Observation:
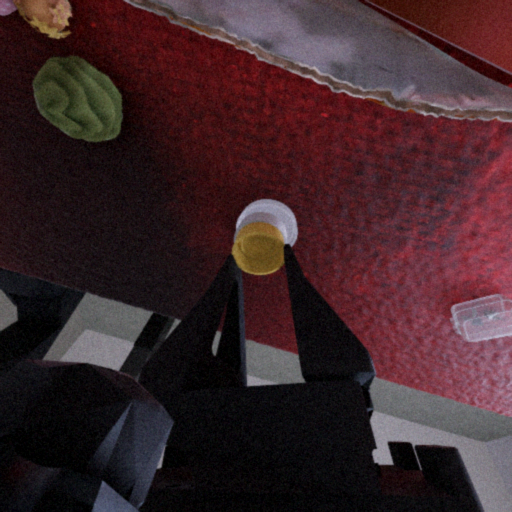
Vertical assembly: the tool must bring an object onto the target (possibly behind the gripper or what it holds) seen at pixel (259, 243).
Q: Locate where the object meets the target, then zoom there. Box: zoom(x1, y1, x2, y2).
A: zoom(210, 180, 330, 300)
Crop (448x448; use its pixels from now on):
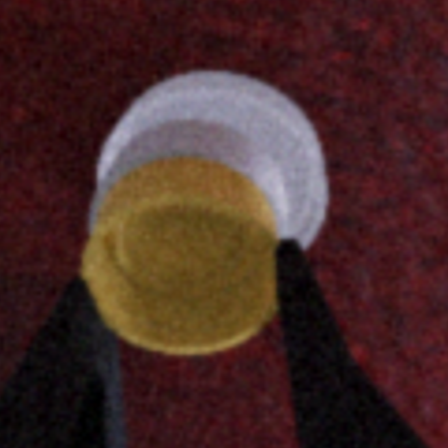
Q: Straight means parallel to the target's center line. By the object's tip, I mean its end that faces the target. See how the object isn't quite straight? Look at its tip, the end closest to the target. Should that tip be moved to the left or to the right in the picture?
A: Right
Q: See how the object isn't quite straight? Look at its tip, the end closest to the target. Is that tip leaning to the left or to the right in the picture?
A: Left
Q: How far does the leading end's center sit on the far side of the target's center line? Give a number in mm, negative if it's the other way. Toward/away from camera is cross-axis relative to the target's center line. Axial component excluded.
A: -5.0
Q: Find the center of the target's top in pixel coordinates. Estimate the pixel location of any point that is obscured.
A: (185, 238)
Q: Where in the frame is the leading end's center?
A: (186, 230)
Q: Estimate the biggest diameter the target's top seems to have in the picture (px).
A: 200
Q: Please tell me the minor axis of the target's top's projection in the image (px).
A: 161
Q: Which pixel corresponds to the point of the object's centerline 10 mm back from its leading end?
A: (184, 268)
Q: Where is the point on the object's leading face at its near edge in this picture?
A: (204, 154)
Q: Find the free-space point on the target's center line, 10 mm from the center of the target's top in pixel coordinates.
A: (177, 272)
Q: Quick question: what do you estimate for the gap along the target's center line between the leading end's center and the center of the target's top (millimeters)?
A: 4.8
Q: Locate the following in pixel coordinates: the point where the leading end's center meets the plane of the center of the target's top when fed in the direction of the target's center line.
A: (190, 214)
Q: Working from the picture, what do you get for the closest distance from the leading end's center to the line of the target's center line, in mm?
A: 5.0
